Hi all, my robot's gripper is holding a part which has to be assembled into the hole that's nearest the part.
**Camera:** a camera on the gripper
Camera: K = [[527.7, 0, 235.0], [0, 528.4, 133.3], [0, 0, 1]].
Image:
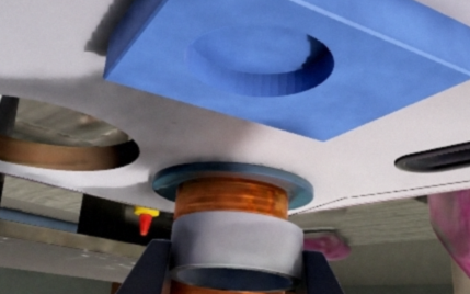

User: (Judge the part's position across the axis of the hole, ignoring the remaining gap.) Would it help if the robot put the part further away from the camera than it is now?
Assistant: No
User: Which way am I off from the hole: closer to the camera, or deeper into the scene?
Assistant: Deeper into the scene.
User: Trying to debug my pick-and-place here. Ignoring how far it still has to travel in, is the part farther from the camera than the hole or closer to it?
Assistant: Farther
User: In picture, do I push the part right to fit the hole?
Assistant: Yes
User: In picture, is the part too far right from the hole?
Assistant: No
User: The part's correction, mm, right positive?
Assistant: 2.2 mm
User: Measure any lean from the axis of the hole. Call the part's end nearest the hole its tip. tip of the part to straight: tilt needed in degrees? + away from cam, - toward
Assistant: -5°
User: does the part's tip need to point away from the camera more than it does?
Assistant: no
